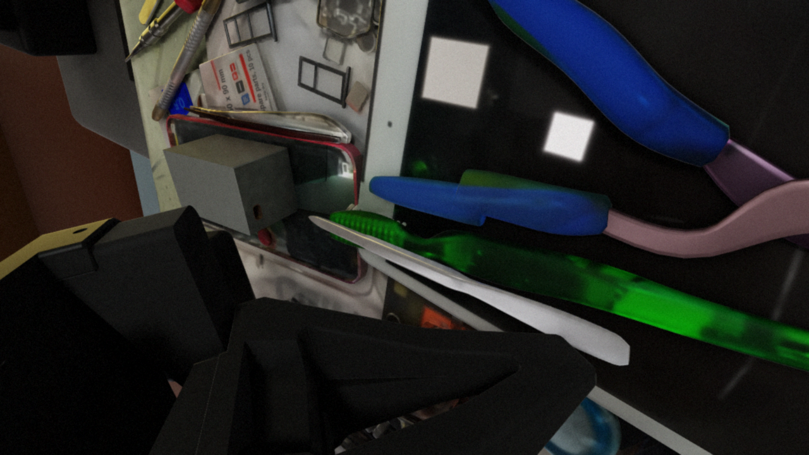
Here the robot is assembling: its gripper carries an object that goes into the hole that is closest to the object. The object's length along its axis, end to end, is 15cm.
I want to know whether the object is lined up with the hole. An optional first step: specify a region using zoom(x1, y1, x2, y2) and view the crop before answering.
zoom(220, 160, 370, 310)
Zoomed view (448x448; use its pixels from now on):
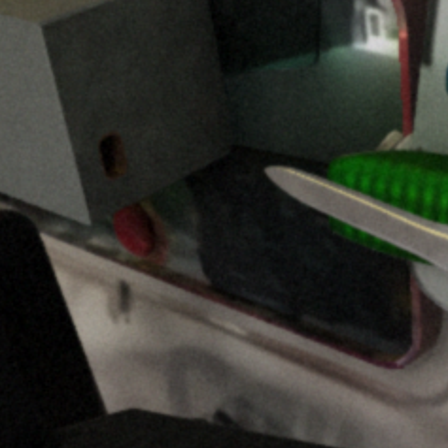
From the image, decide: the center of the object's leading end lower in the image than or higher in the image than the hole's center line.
higher
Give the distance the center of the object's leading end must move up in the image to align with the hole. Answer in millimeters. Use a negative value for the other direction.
-5
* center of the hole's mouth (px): (112, 155)
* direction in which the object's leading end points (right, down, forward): [-0.62, -0.21, 0.75]
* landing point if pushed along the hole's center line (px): (140, 132)
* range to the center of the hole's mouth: 22.7 cm
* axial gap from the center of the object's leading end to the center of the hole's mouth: 31 mm
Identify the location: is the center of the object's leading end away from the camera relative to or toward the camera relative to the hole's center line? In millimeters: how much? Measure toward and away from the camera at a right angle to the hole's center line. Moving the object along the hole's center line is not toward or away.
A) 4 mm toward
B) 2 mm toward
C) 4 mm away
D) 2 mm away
C
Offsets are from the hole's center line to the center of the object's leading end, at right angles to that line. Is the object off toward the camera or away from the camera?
away from the camera
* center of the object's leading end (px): (265, 170)
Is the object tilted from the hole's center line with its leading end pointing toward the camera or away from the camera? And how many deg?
away, 18°
